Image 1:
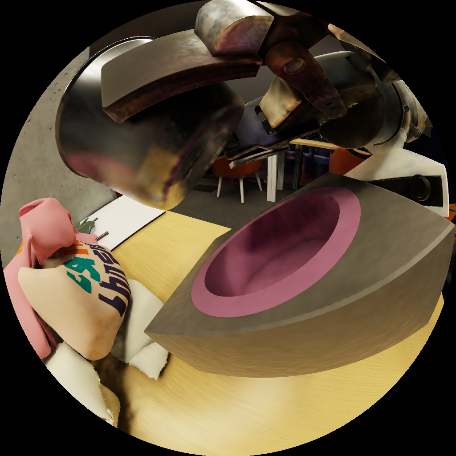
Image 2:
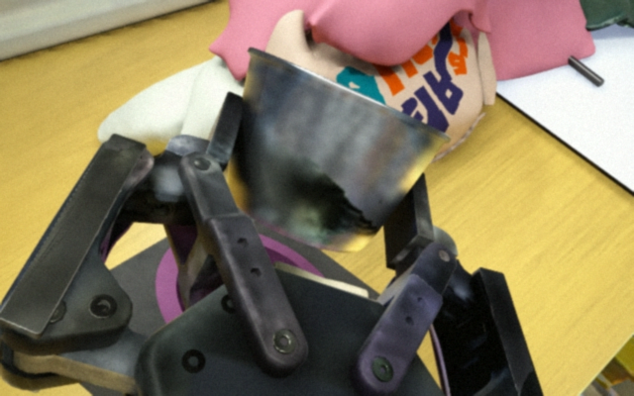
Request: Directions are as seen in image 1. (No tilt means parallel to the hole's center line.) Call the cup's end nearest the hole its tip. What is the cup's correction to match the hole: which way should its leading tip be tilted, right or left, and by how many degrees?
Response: Left, 18 degrees
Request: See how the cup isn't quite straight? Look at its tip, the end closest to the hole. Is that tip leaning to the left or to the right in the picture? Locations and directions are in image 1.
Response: Right
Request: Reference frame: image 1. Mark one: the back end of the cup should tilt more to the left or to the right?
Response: right
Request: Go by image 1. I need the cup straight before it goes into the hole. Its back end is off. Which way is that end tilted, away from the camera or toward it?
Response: Toward the camera.
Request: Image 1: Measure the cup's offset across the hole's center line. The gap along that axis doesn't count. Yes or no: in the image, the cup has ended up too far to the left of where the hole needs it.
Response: Yes
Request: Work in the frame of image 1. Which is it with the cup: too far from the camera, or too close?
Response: Too close to the camera, 3.8 mm.
